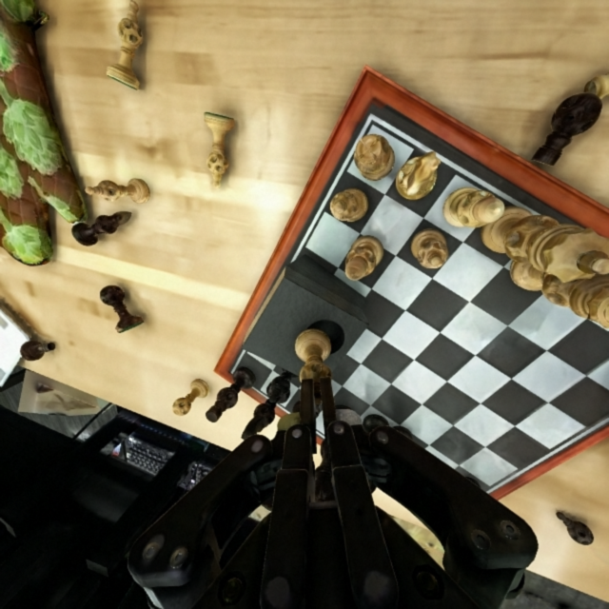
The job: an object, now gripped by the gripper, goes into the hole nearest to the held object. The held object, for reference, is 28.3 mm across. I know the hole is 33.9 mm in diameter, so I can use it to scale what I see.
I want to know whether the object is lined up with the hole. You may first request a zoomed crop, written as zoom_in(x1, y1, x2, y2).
zoom_in(250, 280, 390, 420)
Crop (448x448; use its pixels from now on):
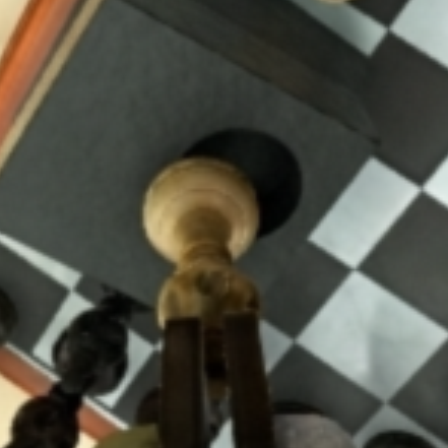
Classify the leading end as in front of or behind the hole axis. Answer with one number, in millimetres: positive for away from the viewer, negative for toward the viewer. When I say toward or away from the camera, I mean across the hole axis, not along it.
0
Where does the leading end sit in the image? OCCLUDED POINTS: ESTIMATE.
[200, 205]
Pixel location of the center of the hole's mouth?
[237, 187]
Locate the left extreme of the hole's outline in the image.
[171, 193]
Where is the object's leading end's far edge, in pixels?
[206, 253]
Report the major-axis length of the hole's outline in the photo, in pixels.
131 px
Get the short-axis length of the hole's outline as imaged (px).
113 px
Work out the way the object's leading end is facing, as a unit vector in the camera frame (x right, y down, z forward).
[-0.01, -0.36, 0.93]
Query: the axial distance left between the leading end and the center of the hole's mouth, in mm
7 mm
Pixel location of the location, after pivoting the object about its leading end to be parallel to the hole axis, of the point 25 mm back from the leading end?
[204, 263]
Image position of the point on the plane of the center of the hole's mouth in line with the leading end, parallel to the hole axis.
[199, 192]
